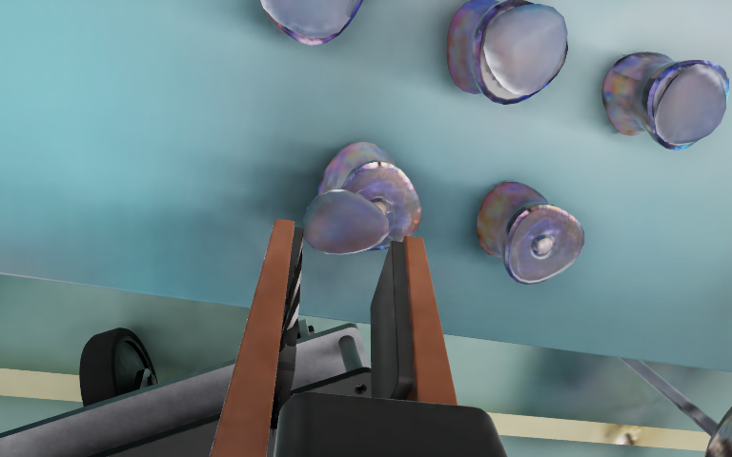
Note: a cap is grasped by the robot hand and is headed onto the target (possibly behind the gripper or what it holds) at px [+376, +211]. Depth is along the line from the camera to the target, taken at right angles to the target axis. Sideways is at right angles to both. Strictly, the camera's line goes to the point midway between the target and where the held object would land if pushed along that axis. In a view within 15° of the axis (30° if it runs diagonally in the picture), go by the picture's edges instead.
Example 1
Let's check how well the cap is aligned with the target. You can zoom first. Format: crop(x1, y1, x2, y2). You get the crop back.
crop(180, 70, 480, 370)
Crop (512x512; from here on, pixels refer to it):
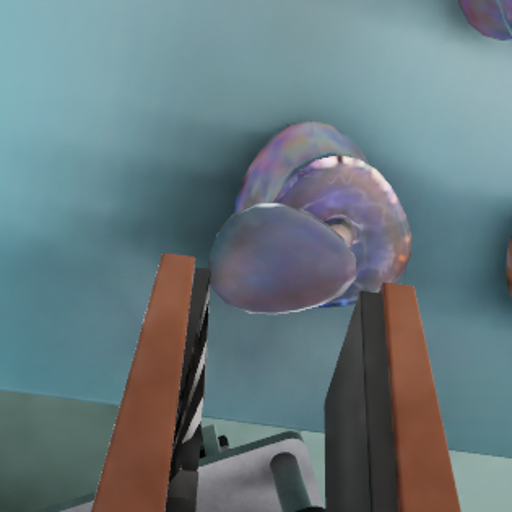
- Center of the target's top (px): [335, 240]
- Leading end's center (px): [279, 259]
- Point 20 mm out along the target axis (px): [370, 295]
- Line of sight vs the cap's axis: 44 deg
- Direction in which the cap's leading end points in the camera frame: [-0.01, -0.70, 0.71]
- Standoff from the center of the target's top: 6.1 mm
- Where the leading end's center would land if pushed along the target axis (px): [272, 244]
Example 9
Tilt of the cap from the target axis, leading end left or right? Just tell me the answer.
Right
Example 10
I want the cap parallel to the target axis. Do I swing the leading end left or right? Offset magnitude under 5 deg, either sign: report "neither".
Left
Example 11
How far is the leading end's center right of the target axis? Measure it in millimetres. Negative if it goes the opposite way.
-8.1
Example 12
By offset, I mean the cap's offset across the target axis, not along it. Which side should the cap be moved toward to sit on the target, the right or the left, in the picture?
right
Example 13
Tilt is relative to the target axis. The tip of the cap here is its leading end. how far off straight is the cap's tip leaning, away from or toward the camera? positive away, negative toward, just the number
-16°
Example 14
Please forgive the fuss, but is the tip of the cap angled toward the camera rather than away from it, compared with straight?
Yes
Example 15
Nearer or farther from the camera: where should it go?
farther
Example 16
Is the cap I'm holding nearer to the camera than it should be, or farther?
It's nearer than it should be.
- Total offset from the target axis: 9.1 mm
